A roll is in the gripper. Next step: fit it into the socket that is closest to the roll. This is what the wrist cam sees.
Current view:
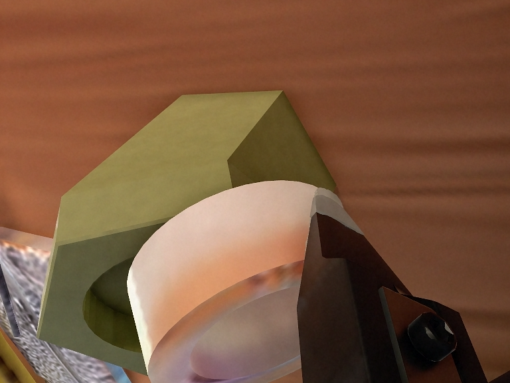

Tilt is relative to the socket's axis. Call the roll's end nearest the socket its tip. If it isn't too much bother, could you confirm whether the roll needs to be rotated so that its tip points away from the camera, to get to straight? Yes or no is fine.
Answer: Yes
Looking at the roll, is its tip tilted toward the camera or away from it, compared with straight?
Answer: toward
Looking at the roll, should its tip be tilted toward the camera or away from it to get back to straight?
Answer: away
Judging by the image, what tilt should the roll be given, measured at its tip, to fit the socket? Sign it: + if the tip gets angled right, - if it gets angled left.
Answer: 11°
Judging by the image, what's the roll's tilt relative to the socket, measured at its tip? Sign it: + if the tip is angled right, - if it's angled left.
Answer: -11°
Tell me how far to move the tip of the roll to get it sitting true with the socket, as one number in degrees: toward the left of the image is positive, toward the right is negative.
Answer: -11°
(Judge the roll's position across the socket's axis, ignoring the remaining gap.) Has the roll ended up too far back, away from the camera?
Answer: No
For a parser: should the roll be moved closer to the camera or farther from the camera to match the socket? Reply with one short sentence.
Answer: It should be moved farther from the camera.
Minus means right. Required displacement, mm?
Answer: 14.7 mm
